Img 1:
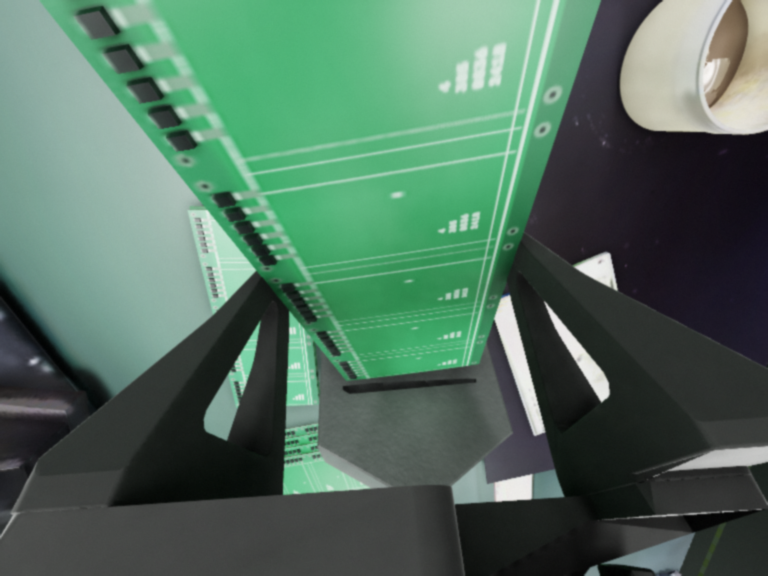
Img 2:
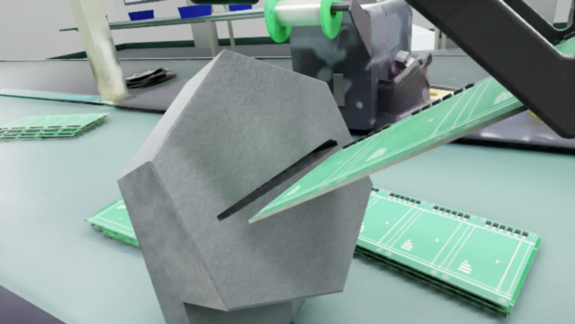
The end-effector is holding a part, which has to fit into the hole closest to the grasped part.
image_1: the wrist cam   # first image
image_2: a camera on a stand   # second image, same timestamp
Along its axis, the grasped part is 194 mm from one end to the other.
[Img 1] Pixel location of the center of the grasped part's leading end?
(411, 371)
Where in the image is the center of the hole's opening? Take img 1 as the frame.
(410, 384)
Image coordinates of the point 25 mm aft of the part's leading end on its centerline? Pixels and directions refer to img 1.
(408, 357)
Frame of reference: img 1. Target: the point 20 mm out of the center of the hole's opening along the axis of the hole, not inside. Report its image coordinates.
(414, 370)
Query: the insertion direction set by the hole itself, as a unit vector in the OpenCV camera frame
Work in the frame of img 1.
[-0.04, 0.61, 0.79]
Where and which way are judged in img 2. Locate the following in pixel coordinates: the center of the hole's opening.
(287, 175)
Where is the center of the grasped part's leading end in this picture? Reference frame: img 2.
(303, 179)
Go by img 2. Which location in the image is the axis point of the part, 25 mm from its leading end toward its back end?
(347, 158)
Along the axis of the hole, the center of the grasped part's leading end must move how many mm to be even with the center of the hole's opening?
9.5 mm
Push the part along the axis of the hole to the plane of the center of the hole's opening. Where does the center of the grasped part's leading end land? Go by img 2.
(290, 182)
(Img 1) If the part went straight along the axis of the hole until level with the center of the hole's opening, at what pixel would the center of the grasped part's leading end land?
(410, 378)
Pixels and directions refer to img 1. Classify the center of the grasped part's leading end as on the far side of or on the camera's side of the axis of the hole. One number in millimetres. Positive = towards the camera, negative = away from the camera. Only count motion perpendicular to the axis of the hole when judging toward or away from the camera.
-3.6
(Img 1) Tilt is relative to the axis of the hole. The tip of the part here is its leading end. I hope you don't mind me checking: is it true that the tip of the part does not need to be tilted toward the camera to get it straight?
No
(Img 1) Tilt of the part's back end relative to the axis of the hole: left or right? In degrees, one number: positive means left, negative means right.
8
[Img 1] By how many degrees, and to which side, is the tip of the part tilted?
8° to the right
